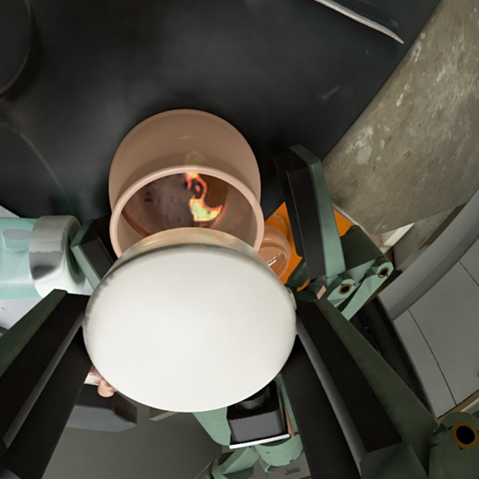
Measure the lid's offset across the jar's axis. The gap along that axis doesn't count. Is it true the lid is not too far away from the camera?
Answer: No
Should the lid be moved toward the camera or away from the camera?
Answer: toward the camera
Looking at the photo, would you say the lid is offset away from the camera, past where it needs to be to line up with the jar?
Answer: Yes
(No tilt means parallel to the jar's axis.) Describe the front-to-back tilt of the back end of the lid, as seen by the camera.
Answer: Leaning toward the camera
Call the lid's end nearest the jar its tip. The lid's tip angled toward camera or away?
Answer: away
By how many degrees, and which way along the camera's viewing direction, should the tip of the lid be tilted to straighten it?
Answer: 18° toward the camera
